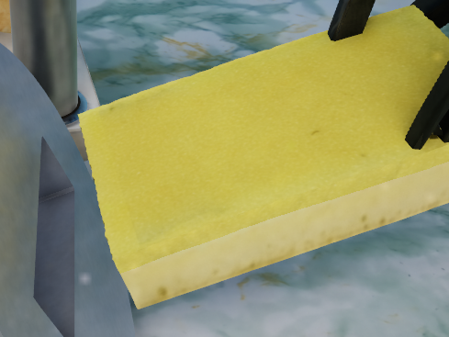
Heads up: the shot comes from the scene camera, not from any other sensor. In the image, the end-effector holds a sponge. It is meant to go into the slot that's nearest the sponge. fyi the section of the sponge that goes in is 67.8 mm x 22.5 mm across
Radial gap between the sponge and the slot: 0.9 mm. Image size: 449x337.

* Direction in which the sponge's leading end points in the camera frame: [-0.94, 0.32, -0.09]

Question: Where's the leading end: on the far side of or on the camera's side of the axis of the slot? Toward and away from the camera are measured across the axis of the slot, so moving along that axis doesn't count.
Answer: Camera's side
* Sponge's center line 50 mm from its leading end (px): (264, 150)
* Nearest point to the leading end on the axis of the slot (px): (108, 216)

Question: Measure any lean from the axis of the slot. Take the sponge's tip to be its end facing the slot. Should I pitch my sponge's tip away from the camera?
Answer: Yes.

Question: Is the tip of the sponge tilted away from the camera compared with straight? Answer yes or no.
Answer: no
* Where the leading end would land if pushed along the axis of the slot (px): (50, 223)
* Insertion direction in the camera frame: [-0.94, 0.33, 0.09]
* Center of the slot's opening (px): (56, 234)
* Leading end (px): (102, 205)
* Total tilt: 10°
